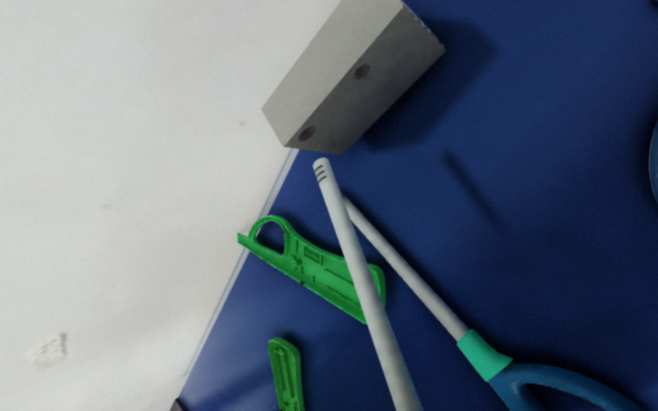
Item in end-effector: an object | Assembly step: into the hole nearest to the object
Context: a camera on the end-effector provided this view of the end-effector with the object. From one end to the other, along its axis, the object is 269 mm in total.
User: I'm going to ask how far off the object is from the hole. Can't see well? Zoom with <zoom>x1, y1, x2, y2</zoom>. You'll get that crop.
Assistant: <zoom>240, 100, 390, 250</zoom>
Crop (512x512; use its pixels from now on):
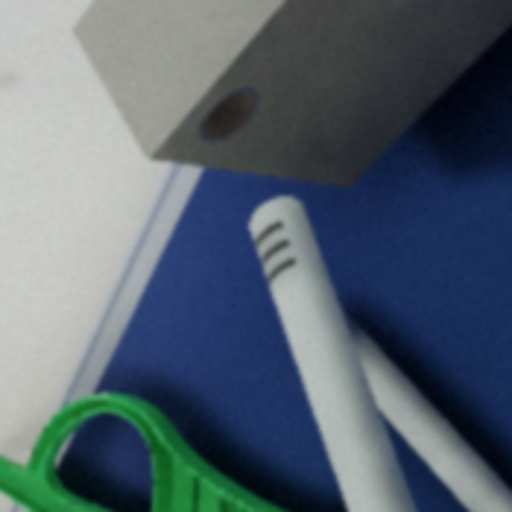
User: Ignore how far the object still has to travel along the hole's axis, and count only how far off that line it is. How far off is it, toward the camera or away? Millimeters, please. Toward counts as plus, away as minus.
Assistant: +5 mm
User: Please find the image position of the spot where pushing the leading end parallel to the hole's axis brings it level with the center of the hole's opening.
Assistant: (208, 104)
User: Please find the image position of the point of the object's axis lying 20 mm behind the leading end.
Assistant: (327, 345)
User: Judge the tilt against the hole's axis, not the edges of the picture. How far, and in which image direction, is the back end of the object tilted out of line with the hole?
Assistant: 9° to the left
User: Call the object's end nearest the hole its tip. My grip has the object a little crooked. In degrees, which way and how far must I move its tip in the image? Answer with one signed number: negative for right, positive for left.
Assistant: 9°
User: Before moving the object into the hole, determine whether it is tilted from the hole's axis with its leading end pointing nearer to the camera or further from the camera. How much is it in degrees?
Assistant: 5° further
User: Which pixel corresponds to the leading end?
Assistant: (274, 209)
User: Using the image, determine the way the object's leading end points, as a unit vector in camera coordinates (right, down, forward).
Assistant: [-0.33, -0.86, 0.39]
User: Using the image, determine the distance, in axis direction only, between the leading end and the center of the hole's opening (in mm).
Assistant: 18
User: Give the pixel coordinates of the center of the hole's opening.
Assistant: (230, 115)
